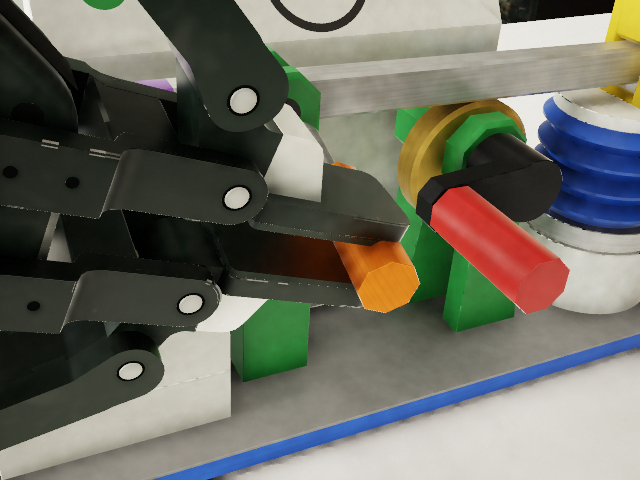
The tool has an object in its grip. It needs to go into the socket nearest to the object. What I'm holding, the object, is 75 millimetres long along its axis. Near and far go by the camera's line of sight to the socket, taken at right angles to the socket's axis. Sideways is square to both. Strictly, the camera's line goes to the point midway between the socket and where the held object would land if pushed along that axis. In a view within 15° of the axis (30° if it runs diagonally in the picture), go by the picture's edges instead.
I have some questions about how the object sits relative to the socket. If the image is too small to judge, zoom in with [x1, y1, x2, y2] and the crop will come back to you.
[240, 80, 340, 180]
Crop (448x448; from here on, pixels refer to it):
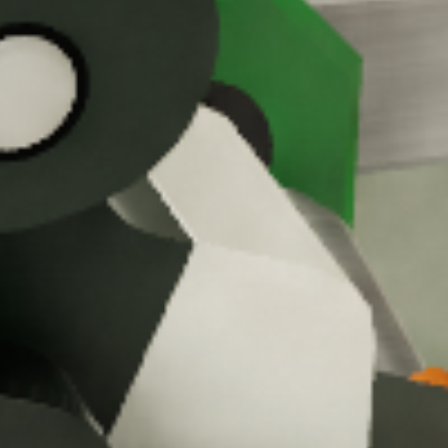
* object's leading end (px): x=283, y=207
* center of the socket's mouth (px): x=195, y=160
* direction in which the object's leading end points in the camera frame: [-0.26, -0.57, 0.78]
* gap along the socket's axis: 1.1 mm
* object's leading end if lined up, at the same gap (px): x=202, y=167
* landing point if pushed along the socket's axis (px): x=276, y=200

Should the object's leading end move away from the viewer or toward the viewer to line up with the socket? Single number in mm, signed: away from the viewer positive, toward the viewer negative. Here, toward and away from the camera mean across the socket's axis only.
-6.4

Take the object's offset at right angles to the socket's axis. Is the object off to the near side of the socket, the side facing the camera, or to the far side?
far

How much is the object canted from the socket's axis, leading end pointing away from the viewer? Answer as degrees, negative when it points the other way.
+4

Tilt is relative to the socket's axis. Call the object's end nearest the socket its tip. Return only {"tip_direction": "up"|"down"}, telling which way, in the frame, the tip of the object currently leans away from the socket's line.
{"tip_direction": "up"}

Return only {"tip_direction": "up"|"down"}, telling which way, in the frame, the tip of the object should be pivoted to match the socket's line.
{"tip_direction": "down"}
